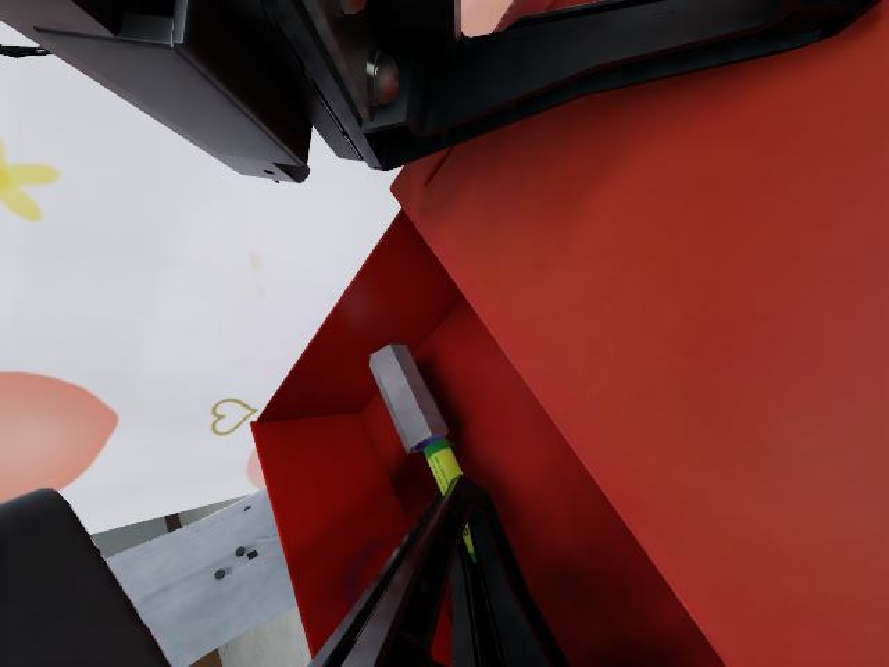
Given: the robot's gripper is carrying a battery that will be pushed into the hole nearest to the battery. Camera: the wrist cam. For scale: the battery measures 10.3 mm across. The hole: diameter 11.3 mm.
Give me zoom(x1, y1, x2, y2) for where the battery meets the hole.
zoom(380, 360, 520, 500)
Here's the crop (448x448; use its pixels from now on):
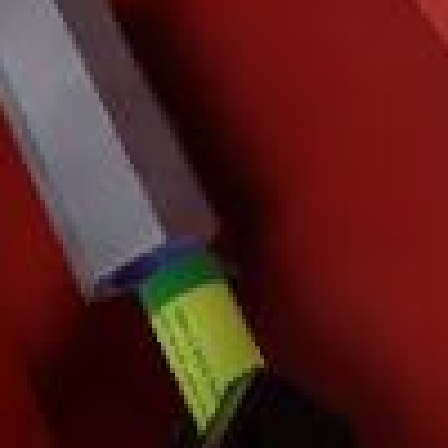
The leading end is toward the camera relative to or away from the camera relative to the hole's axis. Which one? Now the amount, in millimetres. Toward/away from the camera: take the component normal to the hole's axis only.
Unclear from this view: somewhere between 5.0 mm toward and 6.0 mm away. A closer look or another angle would help.
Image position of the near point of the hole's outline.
(148, 256)
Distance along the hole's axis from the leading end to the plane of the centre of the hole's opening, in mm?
0.8 mm
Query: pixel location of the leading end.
(172, 266)
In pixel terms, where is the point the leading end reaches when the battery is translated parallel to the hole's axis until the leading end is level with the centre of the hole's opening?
(169, 261)
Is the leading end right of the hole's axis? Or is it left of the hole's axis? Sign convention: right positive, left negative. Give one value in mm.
2.1
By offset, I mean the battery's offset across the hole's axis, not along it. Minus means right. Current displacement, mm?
-2.1 mm
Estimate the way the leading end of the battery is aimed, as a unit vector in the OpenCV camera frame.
[-0.43, -0.72, 0.54]
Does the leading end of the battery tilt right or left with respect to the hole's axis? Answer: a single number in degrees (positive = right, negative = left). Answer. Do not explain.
0
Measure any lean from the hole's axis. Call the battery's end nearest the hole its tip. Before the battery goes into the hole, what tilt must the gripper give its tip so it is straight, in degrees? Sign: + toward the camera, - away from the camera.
+7°
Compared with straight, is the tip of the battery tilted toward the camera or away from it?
The tip is tilted 7° away from the camera.
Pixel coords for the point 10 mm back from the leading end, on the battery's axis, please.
(206, 339)
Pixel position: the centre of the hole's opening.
(152, 266)
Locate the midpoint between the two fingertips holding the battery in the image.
(248, 437)
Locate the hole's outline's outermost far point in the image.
(157, 274)
